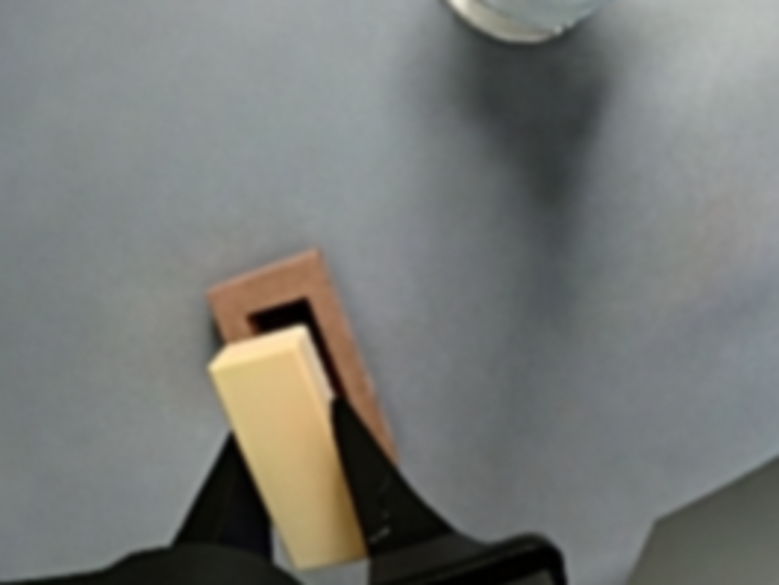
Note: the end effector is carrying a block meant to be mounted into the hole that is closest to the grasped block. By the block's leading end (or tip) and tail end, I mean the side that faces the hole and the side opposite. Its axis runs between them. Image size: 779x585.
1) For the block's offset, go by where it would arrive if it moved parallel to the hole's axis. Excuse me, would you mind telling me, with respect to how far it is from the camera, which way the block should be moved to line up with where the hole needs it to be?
Farther from the camera
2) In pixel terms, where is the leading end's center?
x=306, y=435
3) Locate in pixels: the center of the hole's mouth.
x=305, y=378
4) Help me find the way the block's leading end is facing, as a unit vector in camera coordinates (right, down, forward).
[0.10, 0.02, 0.99]
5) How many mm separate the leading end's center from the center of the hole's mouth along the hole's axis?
Can't tell exactly at this size: about 78 to 105 mm. A closer look would help.
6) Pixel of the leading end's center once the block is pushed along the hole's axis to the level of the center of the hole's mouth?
x=325, y=351
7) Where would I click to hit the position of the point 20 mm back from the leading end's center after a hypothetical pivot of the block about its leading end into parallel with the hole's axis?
x=298, y=467
